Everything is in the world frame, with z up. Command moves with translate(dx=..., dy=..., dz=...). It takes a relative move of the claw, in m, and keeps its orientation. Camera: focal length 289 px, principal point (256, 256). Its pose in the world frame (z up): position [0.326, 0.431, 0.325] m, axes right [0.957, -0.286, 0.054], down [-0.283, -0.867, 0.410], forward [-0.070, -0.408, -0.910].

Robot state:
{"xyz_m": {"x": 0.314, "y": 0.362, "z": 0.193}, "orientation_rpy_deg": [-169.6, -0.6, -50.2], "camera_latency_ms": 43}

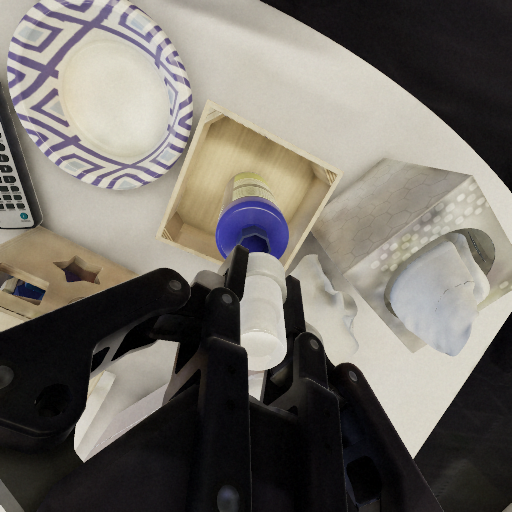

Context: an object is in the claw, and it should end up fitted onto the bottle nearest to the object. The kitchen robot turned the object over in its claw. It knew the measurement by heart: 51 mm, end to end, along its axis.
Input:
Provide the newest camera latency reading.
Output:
43 ms
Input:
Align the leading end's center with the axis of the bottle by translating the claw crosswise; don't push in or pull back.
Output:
translate(dx=0.000, dy=0.000, dz=0.000)
